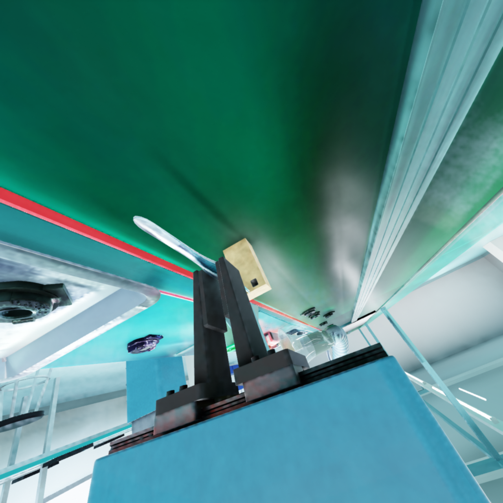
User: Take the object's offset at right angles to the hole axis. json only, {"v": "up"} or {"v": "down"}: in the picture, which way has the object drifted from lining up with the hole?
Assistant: {"v": "down"}

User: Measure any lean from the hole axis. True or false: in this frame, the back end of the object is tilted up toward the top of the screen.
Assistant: True

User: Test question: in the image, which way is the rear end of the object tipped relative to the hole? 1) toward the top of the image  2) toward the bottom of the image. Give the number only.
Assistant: 1

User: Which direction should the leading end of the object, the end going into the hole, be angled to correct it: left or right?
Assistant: left

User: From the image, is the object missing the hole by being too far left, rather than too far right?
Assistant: Yes

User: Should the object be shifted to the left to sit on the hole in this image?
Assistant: No

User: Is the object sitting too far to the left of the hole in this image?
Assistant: Yes
